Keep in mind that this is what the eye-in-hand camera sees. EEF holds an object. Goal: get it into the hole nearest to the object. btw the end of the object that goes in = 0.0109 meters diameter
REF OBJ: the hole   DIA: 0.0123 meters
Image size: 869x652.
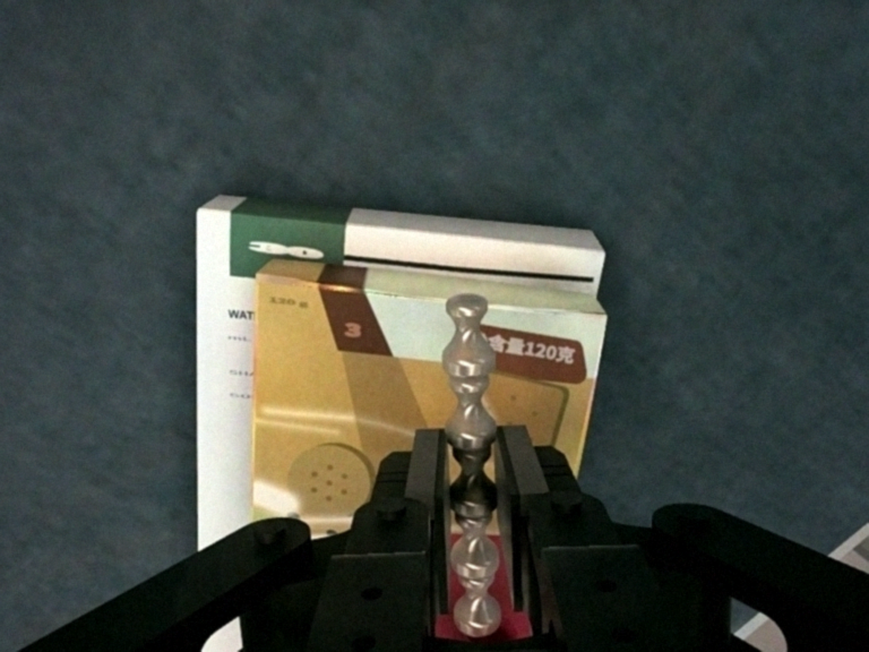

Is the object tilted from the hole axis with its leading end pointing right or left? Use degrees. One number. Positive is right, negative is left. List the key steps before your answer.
Leading end at [477, 622]
50 mm back along its center line: [471, 431]
If it were straight, that would be at [505, 433]
The difference has a component of 34.2 px left
At about 4.76 px/mm, that's 34.2 / 4.76 = 7.2 mm
Its back end leans asin(7.2 / 50) = 8° that way, so its leading end points right
So: 8

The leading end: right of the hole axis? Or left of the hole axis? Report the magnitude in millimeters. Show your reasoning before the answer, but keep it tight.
Leading end at [477, 622], hole at [491, 631]
Gap along the axis ≈ 2.3 mm
Pushed straight in, it lands at [476, 629]
Its miss has a component of 15.3 px left
Scale that way ≈ 4.29 px/mm
Offset = 15.3 / 4.29 = 3.6 mm
So: left, 3.6 mm

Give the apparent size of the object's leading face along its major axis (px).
47 px

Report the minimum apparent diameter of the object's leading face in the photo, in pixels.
33 px

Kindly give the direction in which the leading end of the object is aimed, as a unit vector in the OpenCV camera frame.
[0.05, 0.94, 0.33]

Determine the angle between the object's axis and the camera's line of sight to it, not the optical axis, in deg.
48°

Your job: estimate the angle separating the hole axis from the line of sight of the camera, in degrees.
48°

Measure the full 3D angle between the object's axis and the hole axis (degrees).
8°
